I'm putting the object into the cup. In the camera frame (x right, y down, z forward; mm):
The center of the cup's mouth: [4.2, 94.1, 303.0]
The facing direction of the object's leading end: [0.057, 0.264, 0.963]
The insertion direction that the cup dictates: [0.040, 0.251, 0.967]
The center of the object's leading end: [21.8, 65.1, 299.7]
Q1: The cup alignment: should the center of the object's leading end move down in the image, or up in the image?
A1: down

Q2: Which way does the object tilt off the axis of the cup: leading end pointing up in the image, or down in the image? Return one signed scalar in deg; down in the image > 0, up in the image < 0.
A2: 1

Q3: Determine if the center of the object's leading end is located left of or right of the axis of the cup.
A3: right

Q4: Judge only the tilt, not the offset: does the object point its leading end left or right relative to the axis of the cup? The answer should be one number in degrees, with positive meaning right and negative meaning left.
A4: 1
